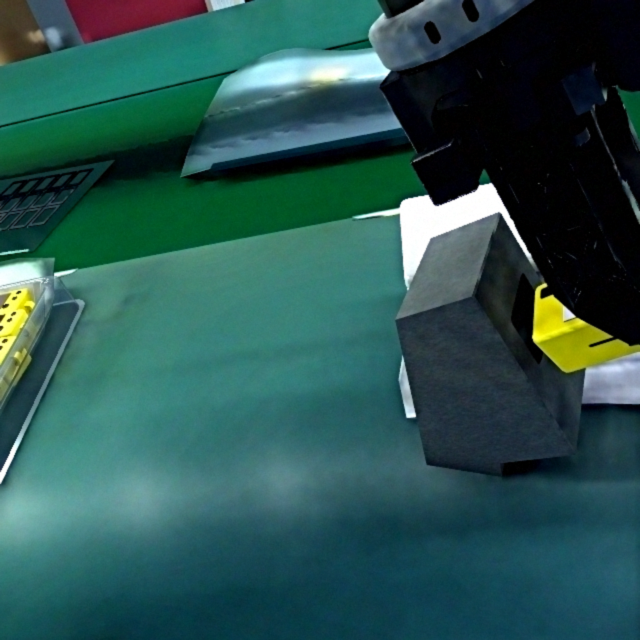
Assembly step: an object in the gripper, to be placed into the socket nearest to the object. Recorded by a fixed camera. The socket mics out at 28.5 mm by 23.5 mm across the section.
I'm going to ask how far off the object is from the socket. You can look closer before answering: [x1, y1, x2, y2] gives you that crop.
[390, 220, 640, 470]
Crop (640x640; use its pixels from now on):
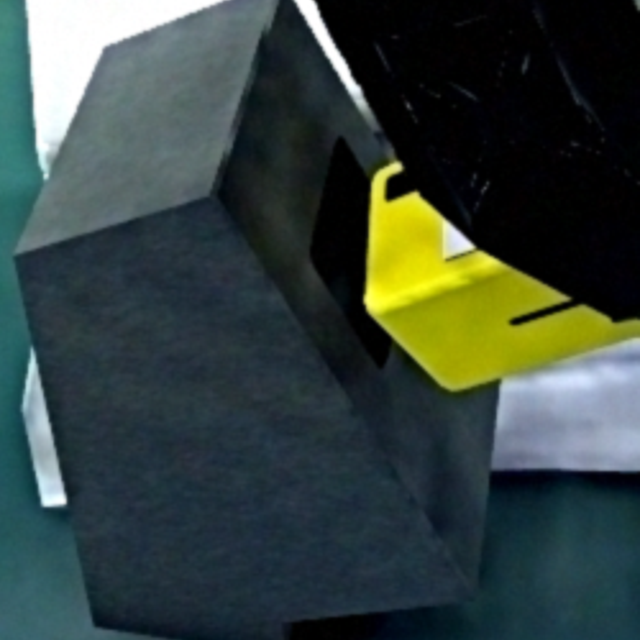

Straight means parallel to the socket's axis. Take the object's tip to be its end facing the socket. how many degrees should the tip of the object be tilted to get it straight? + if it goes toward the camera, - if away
+4°

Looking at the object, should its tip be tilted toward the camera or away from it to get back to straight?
toward

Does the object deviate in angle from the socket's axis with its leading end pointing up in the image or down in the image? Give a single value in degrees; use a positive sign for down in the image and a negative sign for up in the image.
+5

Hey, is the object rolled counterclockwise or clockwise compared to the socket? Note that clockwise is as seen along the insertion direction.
counterclockwise

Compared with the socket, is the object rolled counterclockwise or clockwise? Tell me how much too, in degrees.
counterclockwise, 9°

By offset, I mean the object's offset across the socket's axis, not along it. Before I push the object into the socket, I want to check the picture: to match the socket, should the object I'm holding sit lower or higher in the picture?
higher

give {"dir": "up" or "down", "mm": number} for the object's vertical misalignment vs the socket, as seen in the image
{"dir": "down", "mm": 5.7}

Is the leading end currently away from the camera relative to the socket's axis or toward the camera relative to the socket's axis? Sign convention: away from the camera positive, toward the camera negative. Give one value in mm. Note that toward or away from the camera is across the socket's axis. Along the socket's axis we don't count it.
-9.4

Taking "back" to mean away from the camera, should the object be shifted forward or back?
back

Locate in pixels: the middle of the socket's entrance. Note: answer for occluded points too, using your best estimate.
(361, 251)

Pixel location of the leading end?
(405, 282)

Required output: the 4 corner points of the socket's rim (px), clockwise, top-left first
(338, 129), (408, 246), (384, 378), (307, 256)

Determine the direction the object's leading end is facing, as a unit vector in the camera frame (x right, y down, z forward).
[-0.67, 0.33, 0.67]

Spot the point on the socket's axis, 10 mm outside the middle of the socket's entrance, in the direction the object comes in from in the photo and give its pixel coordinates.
(429, 233)

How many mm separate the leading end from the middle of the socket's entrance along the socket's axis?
8.4 mm

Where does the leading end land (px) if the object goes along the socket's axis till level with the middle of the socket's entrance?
(346, 297)
